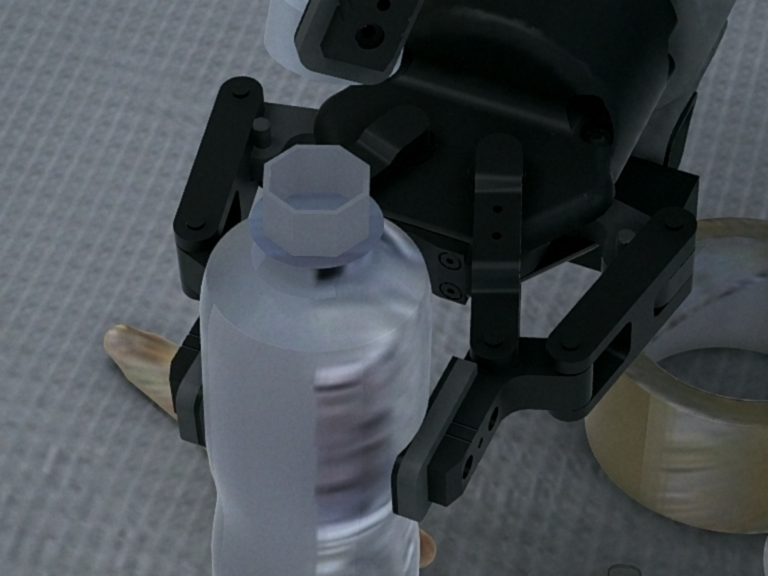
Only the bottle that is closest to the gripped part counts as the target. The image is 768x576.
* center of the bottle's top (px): [316, 178]
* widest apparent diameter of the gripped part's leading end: 138 px
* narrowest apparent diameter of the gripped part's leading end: 66 px
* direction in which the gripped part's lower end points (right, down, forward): [-0.17, 0.82, 0.54]
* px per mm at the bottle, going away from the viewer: 2.8
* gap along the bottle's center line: 26.3 mm
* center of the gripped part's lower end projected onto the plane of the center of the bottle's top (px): [331, 139]
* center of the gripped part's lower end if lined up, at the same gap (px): [316, 88]
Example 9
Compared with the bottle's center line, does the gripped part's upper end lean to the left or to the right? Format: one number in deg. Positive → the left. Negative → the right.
-8.9
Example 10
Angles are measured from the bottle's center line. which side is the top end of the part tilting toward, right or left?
right
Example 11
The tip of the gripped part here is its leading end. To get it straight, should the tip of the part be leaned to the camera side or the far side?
Lean it 8.9° to the far side.
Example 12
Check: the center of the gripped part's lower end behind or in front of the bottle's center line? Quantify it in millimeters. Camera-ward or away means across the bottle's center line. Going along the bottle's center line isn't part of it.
behind, 14.0 mm
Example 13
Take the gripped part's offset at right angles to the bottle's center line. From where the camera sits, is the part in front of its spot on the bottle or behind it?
behind
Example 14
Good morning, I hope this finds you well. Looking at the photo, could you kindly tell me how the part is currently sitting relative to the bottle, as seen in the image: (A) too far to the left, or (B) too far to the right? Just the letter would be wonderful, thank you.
B
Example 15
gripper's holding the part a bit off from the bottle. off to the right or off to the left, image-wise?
to the right
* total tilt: 12.5 degrees
